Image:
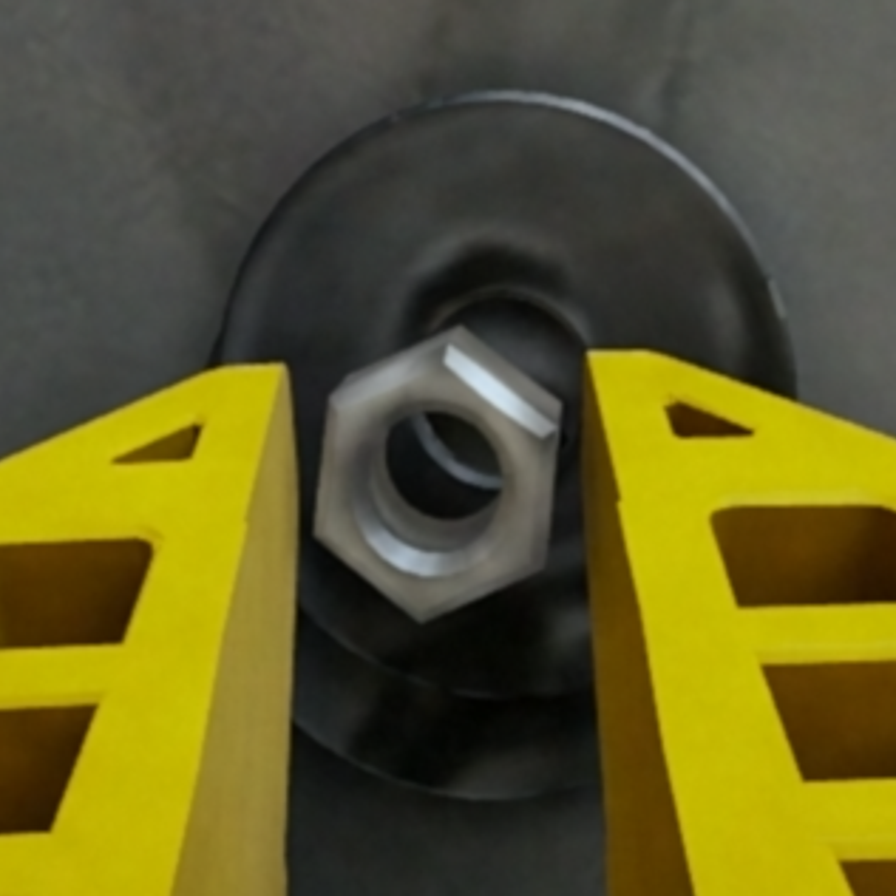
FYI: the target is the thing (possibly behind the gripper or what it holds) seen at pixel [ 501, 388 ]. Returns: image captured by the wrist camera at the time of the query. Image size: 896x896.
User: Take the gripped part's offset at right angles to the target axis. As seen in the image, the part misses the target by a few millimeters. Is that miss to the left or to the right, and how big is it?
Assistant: To the left, 3.5 mm
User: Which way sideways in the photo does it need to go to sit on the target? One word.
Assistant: right
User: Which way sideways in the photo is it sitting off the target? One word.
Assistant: left
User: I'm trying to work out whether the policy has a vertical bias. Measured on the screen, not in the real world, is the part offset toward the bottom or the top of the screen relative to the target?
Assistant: Bottom
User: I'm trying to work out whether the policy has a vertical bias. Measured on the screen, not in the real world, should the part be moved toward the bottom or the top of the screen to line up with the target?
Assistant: Top
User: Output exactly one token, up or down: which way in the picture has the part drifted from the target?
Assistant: down
